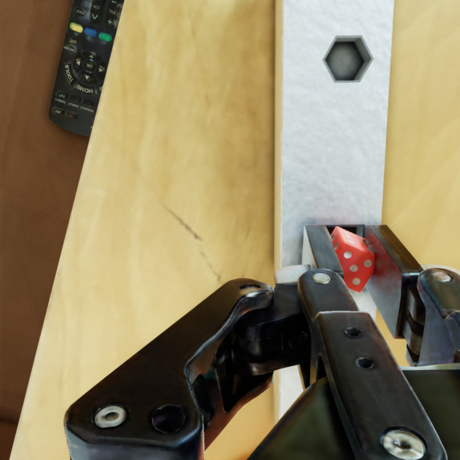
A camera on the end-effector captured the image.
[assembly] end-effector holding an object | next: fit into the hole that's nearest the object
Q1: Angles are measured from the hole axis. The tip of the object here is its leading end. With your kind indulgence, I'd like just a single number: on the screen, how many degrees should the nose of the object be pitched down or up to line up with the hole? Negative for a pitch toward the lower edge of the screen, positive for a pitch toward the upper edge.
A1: -9°
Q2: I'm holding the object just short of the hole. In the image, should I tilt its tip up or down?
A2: Down
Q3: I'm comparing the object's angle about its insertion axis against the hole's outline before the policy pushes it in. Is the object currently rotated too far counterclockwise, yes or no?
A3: No.
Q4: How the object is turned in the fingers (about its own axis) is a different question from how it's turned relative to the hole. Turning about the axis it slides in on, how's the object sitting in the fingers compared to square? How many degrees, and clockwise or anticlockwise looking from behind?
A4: 26 degrees clockwise
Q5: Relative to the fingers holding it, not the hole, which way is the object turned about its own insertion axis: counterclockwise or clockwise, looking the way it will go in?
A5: Clockwise
